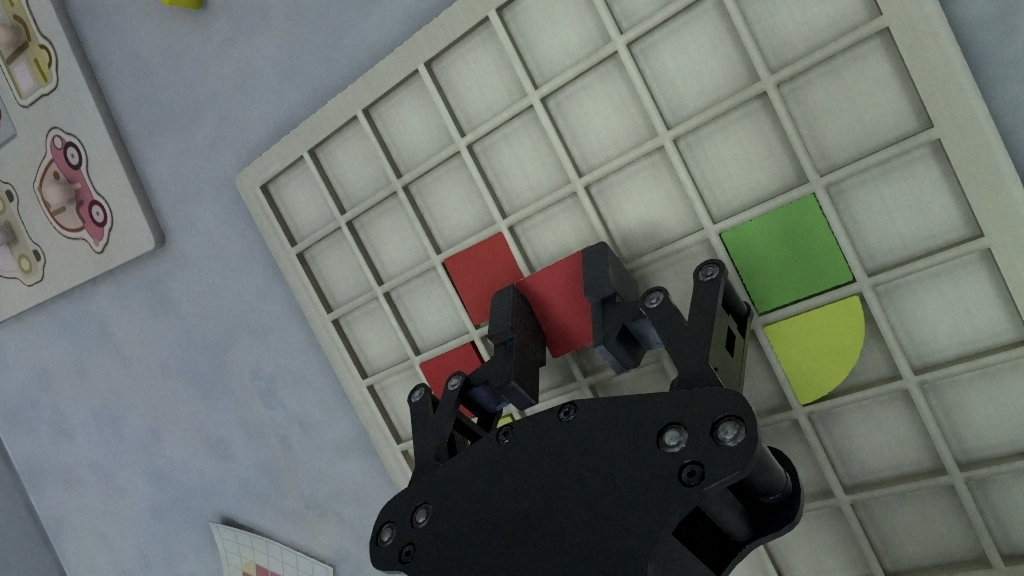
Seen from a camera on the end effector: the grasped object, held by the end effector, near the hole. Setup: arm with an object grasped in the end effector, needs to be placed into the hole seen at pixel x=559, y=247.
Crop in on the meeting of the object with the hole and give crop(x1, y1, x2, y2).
crop(420, 140, 730, 450)
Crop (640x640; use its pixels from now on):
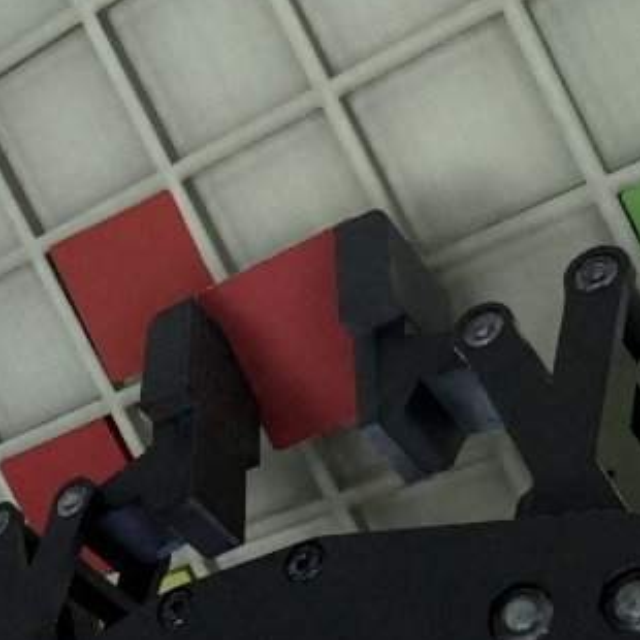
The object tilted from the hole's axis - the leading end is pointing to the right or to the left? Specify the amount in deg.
left, 2°
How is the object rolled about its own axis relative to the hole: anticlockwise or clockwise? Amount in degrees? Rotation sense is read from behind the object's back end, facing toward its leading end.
anticlockwise, 1°
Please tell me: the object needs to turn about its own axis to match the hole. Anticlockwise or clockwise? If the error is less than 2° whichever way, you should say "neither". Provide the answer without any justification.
neither
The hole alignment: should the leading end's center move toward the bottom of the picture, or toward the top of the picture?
up
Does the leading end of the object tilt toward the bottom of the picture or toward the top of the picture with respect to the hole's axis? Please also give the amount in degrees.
down, 3°
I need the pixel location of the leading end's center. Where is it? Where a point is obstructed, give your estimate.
[317, 333]
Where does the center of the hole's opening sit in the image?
[288, 222]
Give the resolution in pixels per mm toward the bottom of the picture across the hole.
6.4
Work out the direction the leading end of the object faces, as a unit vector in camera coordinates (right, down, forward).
[0.37, -0.22, 0.91]
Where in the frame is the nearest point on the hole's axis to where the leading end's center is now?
[253, 243]
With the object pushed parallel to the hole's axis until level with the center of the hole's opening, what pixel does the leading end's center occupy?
[347, 306]
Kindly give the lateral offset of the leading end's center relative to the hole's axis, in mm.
15.8 mm
